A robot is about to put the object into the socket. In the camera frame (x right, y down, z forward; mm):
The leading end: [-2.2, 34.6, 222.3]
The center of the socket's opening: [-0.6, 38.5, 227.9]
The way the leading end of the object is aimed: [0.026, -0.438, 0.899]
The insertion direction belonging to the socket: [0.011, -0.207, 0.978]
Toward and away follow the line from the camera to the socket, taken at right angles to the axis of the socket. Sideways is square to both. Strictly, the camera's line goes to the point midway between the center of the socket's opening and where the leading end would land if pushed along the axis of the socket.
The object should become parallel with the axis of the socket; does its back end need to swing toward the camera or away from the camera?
Toward
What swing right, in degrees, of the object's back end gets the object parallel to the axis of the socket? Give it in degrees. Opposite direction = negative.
0.2
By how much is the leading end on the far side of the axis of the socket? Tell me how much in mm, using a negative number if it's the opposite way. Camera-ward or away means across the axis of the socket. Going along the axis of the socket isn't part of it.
-5
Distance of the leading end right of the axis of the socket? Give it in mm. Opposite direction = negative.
-2
